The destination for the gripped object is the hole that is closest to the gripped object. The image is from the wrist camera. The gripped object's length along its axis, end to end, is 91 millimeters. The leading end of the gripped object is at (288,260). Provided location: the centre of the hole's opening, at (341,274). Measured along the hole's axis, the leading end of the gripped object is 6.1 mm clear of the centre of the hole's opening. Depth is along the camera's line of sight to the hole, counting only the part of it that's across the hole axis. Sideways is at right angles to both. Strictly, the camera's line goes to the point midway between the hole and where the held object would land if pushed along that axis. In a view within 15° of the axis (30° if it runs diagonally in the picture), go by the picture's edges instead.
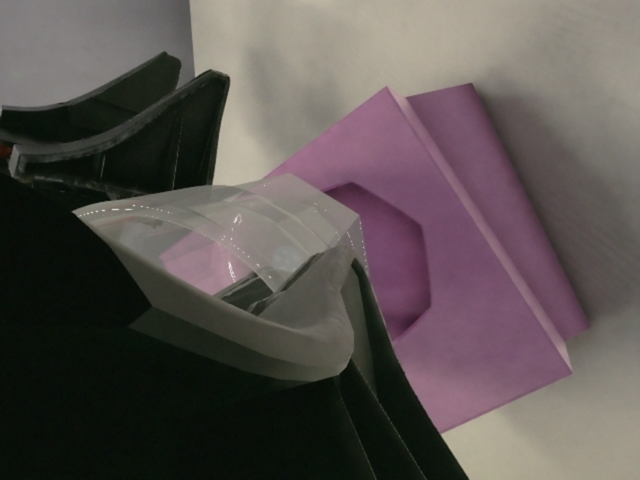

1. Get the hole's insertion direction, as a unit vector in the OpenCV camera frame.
[0.33, -0.13, 0.93]

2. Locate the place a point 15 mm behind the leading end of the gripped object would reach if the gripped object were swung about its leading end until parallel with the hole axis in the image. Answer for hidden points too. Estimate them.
(272,267)

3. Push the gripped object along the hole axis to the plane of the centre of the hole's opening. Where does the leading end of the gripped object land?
(294,257)

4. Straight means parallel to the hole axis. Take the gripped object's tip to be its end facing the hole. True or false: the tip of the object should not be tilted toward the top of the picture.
True

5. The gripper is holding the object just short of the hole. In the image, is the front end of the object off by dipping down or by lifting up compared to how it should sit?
up

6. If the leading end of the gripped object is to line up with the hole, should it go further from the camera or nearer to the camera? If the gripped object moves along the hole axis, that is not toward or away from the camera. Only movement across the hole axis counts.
nearer

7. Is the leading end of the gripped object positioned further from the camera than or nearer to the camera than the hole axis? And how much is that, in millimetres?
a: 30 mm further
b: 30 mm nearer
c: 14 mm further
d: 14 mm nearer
c

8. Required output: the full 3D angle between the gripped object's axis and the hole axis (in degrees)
9
